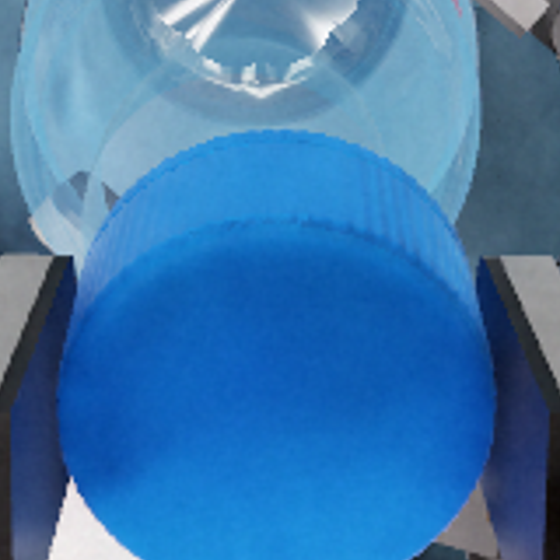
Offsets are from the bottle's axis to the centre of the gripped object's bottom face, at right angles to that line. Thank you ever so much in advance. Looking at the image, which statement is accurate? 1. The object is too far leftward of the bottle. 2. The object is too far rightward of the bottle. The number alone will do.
2
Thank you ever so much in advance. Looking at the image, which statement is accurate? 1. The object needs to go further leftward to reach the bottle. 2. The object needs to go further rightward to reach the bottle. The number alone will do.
1
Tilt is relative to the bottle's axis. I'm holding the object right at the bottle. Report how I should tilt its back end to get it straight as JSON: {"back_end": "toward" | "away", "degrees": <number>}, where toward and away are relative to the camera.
{"back_end": "toward", "degrees": 7.9}
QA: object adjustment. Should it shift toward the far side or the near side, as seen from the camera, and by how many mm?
Near side, 6 mm
